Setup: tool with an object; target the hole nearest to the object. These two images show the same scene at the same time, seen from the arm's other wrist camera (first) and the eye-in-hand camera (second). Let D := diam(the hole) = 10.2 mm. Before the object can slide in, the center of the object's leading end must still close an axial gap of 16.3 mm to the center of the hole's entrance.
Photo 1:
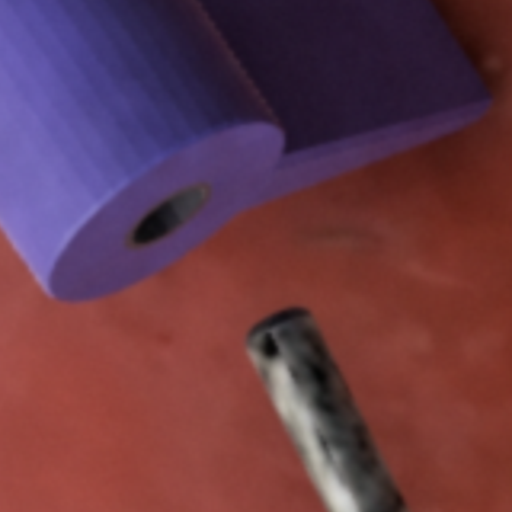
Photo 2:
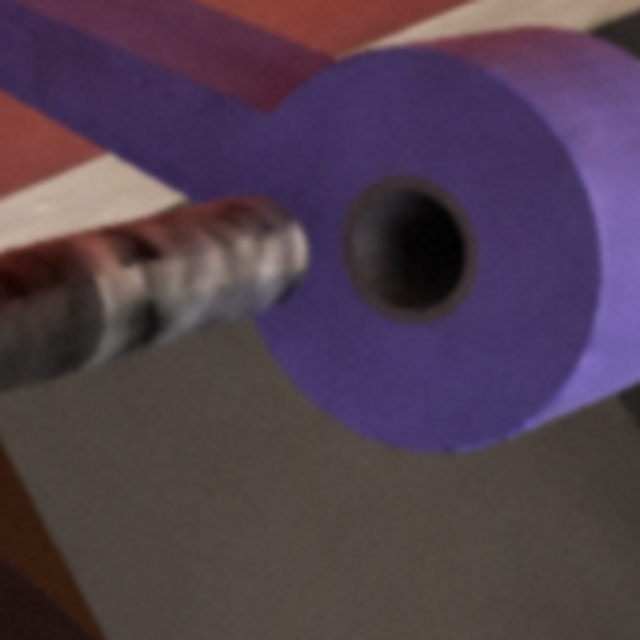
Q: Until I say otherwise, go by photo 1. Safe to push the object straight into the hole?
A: Not yet. Swing the object's tail end 8 degrees right, pivoting on its leading end. Move the object 3.4 mm left and 3.5 mm to the near side. Then slide it straight in.
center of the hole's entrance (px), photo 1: (168, 216)
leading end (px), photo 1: (274, 321)
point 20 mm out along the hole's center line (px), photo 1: (265, 358)
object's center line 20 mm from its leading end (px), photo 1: (347, 468)
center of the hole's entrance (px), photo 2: (408, 249)
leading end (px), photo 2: (260, 250)
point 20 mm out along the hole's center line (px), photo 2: (287, 283)
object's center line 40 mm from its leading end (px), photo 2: (27, 315)
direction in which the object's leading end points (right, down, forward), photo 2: [0.54, -0.01, 0.84]
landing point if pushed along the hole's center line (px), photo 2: (359, 225)
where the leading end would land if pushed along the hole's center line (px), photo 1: (196, 207)

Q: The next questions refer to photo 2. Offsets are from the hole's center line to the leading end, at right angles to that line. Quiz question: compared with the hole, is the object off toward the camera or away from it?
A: Away from it

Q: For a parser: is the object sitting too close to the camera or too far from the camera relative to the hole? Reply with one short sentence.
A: It is too far from the camera.

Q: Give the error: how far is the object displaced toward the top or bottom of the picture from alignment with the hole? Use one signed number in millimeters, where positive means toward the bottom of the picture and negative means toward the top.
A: -3.1 mm

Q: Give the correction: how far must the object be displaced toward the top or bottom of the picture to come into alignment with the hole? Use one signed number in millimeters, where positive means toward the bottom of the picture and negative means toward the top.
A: +3.1 mm
